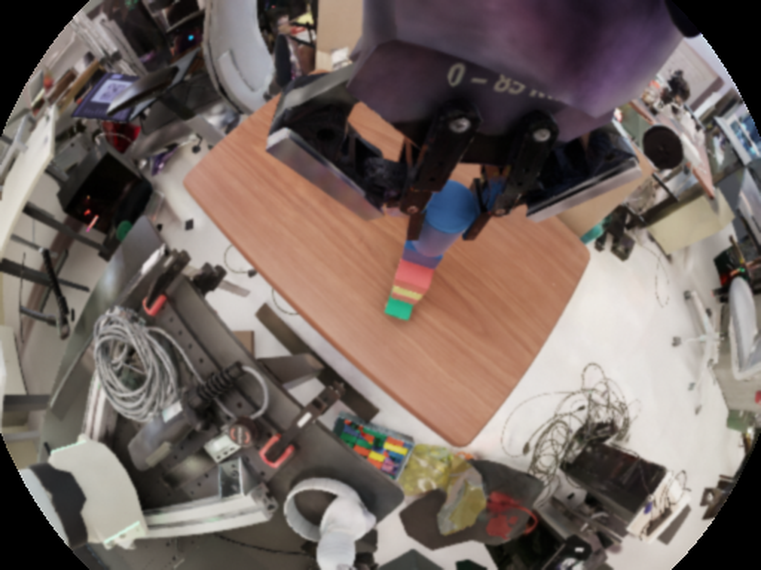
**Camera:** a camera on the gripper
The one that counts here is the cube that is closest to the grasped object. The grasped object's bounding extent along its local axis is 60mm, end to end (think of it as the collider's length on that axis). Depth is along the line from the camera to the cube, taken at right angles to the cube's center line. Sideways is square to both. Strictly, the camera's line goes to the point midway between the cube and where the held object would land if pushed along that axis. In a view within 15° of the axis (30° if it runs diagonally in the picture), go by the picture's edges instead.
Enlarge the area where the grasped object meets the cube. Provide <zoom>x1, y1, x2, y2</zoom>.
<zoom>340, 150, 490, 300</zoom>
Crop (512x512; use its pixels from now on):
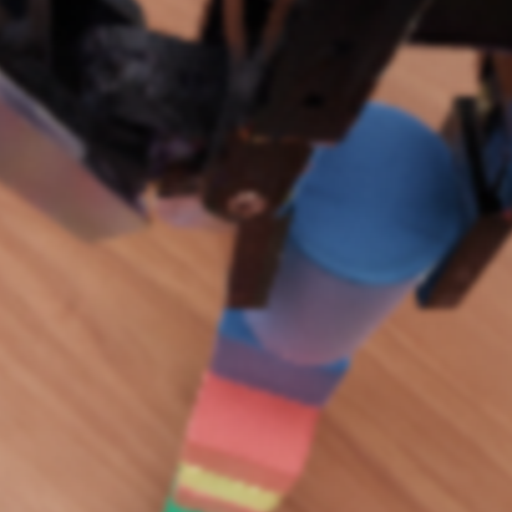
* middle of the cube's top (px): (300, 292)
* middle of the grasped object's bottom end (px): (311, 295)
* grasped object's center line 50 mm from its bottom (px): (359, 214)
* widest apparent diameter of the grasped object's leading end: 142 px
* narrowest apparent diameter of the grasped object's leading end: 136 px
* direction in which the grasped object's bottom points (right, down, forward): [0.02, 0.09, 1.00]
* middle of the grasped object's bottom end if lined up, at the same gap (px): (306, 278)
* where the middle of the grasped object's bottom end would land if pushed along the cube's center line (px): (305, 309)
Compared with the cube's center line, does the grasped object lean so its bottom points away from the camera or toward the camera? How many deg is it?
away, 7 degrees
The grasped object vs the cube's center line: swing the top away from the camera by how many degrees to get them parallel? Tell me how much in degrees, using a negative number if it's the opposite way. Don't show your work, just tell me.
7
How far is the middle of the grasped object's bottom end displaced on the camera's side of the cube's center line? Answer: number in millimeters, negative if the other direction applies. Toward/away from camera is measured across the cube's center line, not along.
3.2
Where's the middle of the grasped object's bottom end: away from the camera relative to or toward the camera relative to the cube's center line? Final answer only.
toward
